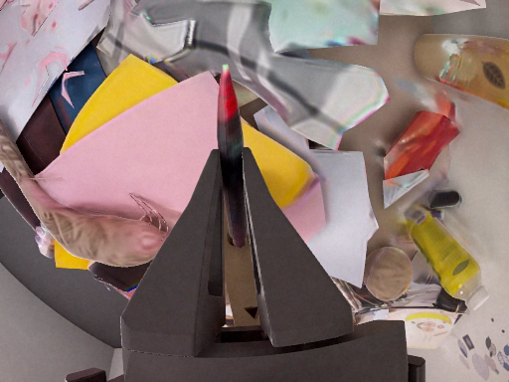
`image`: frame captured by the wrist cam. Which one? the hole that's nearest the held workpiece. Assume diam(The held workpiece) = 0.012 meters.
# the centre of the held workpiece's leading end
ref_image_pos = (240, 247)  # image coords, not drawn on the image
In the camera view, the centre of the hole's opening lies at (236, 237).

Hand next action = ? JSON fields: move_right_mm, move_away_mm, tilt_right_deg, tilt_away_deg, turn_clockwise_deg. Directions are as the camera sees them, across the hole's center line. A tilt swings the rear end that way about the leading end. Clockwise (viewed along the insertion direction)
{"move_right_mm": -2.7, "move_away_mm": 7.6, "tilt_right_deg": 4, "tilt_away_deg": -13, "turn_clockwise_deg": 0}

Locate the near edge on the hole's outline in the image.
(236, 246)

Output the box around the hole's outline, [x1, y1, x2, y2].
[226, 228, 246, 246]

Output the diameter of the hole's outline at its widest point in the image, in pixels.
20 px

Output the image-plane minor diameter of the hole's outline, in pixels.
18 px

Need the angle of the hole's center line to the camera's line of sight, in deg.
20.8 deg

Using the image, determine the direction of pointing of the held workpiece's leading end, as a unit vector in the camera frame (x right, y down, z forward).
[0.01, 0.71, 0.70]

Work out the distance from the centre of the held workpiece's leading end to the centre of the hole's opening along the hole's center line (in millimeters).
0.2 mm

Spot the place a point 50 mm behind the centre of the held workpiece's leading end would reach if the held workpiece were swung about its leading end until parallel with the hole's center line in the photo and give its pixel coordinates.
(241, 215)

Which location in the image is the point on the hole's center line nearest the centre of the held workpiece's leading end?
(236, 237)

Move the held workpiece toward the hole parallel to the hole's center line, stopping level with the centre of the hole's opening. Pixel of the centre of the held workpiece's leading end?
(240, 247)
